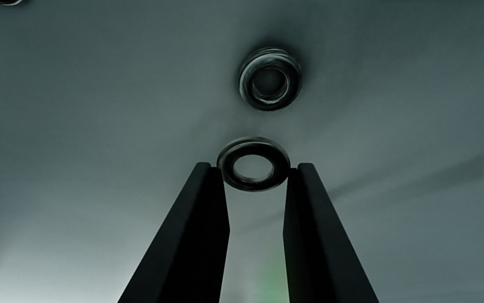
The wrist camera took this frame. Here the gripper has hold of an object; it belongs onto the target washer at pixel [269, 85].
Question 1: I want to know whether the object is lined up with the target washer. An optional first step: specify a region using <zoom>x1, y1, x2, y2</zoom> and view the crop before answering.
<zoom>120, 10, 370, 260</zoom>
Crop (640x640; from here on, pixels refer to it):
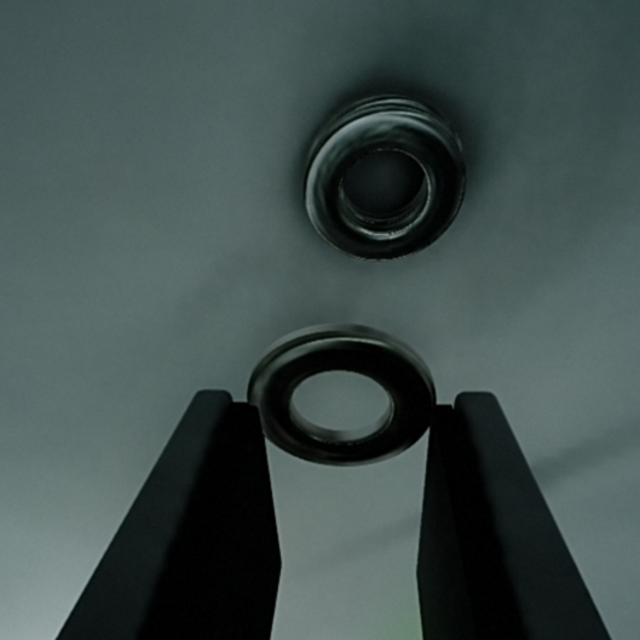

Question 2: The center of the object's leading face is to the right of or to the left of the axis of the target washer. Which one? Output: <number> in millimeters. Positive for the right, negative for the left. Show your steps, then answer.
Leading end at (340, 396), target washer at (383, 194)
Gap along the axis ≈ 22.3 mm
Pushed straight on, it lands at (341, 274)
Its miss has a component of 45.8 px to the left
Scale that way ≈ 7.74 px/mm
Offset = 45.8 / 7.74 = 5.9 mm
Final answer: -5.9

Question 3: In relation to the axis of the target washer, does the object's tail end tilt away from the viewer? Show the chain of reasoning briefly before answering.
If it were straight, the object would be seen about 49° from end-on
It's seen about 45° from end-on
Its tail end leans 49 - 45 = 4° toward the viewer, so its leading end points away from the viewer
Final answer: No

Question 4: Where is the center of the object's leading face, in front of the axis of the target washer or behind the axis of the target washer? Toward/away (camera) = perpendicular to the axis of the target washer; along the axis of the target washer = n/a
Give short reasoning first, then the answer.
Leading end at (340, 396), target washer at (383, 194)
Gap along the axis ≈ 22.3 mm
Pushed straight on, it lands at (341, 274)
Its miss has a component of 76.1 px away from the viewer
Scale that way ≈ 6.8 px/mm
Offset = 76.1 / 6.8 = 11.2 mm
Final answer: Behind
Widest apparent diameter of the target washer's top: 168 px
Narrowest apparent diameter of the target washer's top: 150 px
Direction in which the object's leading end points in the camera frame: [0.07, -0.65, 0.75]
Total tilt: 5 deg
